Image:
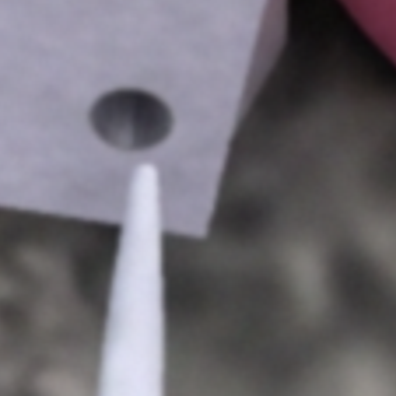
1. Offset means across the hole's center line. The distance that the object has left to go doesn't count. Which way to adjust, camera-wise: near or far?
Far.
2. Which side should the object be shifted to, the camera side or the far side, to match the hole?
The far side, 2.8 mm.
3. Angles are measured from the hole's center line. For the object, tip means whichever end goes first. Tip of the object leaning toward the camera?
Yes
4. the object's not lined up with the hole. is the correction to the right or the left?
to the left
